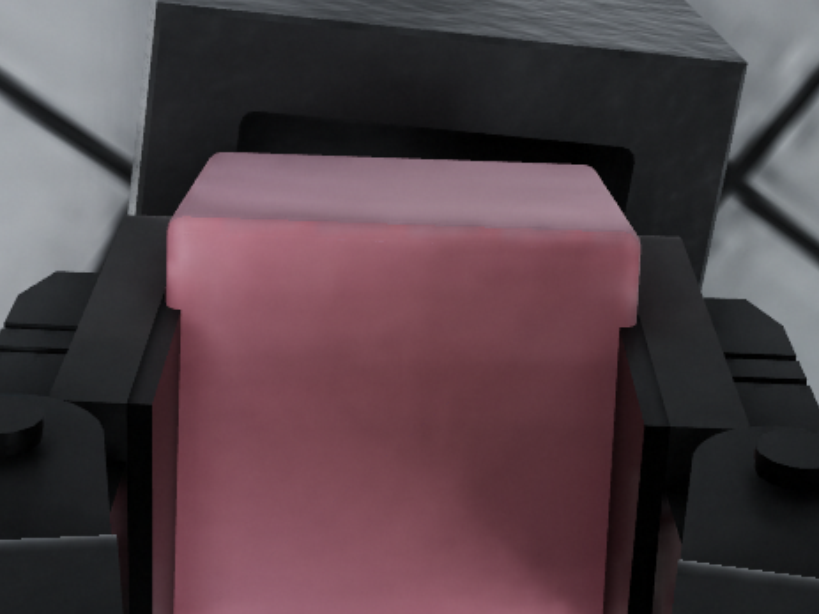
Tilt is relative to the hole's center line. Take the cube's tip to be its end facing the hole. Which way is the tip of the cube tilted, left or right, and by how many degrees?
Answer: Right, 3.4 degrees
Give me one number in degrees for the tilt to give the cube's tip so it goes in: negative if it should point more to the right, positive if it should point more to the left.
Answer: +3.4°
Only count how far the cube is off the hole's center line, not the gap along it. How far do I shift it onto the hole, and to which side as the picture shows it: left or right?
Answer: 2.3 mm to the right
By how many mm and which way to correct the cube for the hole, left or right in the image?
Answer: 2.3 mm right
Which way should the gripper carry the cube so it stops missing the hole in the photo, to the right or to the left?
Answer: It should carry it to the right.
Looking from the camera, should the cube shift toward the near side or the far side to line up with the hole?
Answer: Far side
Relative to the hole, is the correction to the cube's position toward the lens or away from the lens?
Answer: Away from the lens
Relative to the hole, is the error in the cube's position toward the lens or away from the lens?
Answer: Toward the lens
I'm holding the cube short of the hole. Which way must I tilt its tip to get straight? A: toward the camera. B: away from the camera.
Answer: A
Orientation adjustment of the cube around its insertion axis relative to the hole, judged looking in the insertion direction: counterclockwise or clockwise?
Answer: clockwise
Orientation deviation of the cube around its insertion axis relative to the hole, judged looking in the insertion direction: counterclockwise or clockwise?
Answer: counterclockwise
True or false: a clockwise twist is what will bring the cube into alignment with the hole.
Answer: True
